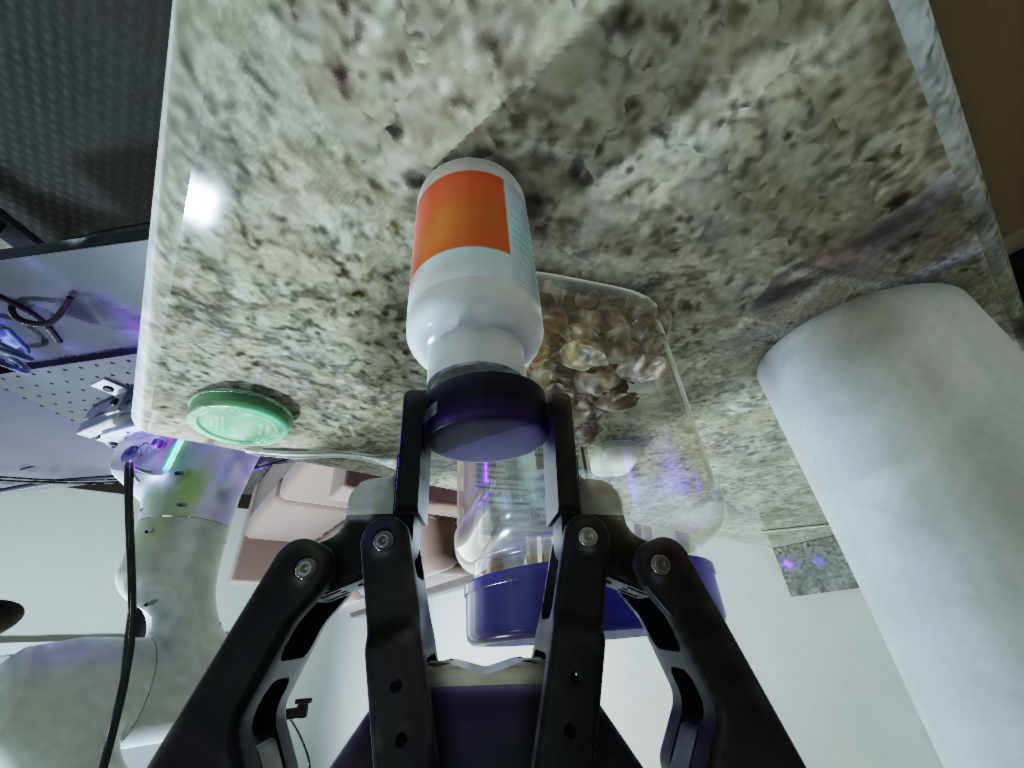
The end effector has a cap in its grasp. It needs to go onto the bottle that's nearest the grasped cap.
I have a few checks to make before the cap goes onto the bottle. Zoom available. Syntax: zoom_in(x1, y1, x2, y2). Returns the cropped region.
zoom_in(340, 290, 580, 530)
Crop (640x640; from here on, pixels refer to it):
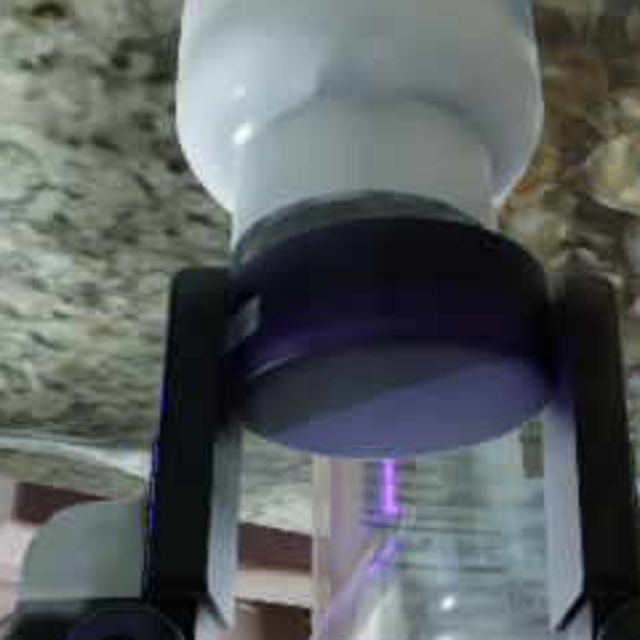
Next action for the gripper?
Tilt the cap's rear end 3 deg to the near side, pivoting on its leading end. Move the cap 2.8 mm left. Then push it straight on.
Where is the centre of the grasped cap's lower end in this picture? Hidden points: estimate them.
(389, 297)
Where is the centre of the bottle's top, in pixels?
(366, 269)
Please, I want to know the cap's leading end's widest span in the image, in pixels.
319
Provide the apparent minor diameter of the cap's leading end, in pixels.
149
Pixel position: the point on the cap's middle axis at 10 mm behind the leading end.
(392, 370)
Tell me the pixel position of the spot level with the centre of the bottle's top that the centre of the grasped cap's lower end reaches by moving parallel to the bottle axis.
(388, 268)
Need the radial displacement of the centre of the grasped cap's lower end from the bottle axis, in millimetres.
2.8
